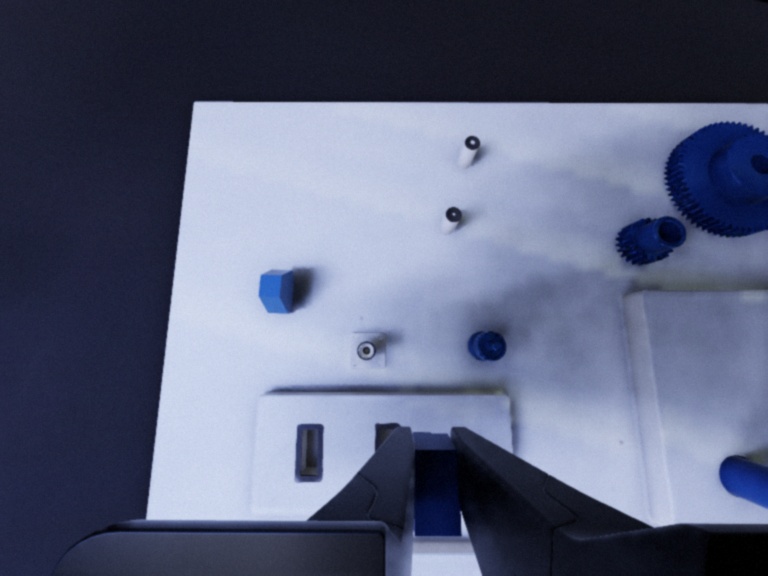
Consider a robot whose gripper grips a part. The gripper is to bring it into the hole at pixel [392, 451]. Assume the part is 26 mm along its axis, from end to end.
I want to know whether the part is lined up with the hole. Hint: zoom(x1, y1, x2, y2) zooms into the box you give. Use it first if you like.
zoom(300, 340, 490, 530)
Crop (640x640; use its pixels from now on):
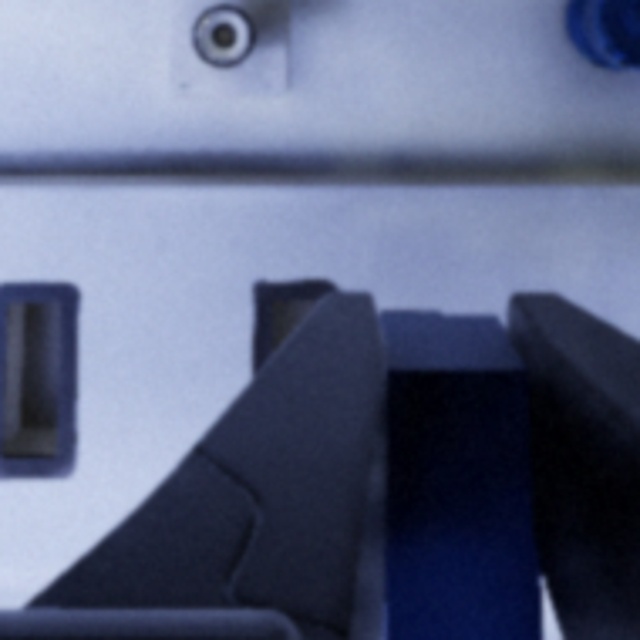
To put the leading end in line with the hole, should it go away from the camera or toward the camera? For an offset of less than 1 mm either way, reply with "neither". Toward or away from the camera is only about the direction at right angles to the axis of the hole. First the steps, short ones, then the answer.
Leading end at (421, 396), hole at (310, 374)
Gap along the axis ≈ 37.2 mm
Pushed straight in, it lands at (386, 304)
Its miss has a component of 49.6 px toward the camera
Scale that way ≈ 7.92 px/mm
Offset = 49.6 / 7.92 = 6.3 mm
So: away
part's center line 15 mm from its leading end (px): (441, 455)
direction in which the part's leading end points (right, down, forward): [0.00, 0.16, 0.99]
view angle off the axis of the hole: 16°
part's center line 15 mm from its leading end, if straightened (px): (442, 453)
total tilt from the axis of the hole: 1°
